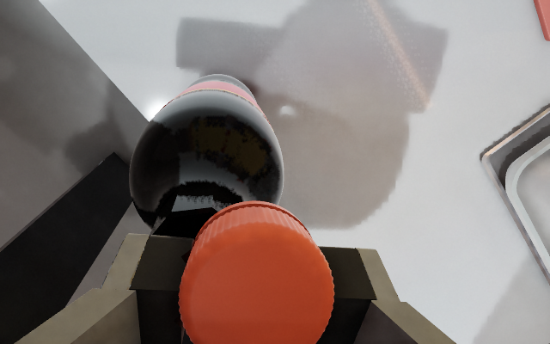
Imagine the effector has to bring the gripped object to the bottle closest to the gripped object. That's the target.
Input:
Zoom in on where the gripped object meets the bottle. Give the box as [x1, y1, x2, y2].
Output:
[100, 4, 440, 344]
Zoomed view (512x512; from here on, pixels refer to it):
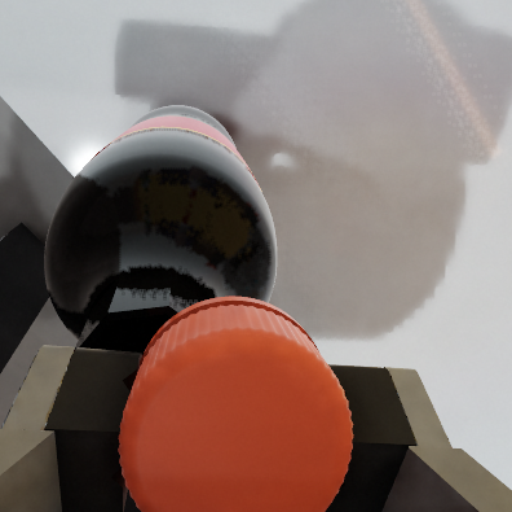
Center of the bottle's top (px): (149, 372)
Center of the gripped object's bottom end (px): (231, 388)
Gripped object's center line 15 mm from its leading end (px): (236, 427)
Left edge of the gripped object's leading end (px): (135, 390)
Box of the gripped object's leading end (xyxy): [135, 295, 323, 478]
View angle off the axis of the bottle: 32 degrees
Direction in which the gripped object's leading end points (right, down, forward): [-0.11, -0.08, 0.99]
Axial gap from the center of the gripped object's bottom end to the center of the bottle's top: 0.005 m
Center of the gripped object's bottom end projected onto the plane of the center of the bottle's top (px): (229, 371)
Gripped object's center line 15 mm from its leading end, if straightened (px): (238, 452)
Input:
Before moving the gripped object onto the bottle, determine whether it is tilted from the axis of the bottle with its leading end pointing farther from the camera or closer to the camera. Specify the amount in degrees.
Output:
14 degrees farther
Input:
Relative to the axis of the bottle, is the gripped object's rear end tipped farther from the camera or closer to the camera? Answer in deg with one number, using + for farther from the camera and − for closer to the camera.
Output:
-14
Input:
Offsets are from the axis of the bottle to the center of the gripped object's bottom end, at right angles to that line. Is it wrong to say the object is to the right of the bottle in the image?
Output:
No
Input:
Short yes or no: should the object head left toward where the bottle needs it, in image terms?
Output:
Yes
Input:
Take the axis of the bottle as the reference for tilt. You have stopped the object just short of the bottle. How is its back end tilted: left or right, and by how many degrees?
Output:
Left, 2°
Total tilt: 15 degrees
